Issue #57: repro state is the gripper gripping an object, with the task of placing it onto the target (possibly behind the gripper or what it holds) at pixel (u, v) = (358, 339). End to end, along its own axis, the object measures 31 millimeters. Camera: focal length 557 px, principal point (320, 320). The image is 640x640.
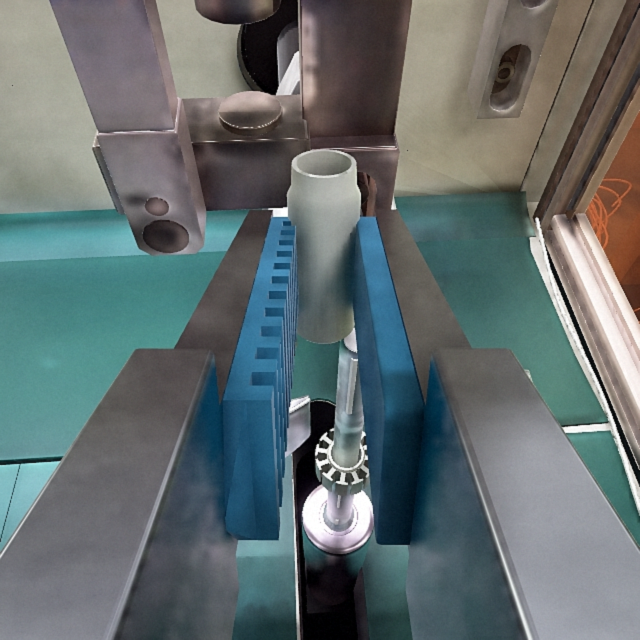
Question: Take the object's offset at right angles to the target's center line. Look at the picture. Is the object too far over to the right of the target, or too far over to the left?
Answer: left
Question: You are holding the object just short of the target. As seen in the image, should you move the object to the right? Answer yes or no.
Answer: Yes
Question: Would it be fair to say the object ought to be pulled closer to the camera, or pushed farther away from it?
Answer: pushed
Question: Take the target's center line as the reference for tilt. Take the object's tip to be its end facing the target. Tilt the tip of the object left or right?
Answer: Left
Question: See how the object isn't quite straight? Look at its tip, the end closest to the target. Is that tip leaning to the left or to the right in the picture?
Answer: Right
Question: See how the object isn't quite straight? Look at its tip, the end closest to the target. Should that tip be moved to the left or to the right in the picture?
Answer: Left
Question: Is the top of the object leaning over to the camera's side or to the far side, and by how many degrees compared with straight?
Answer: To the far side, 14 degrees.
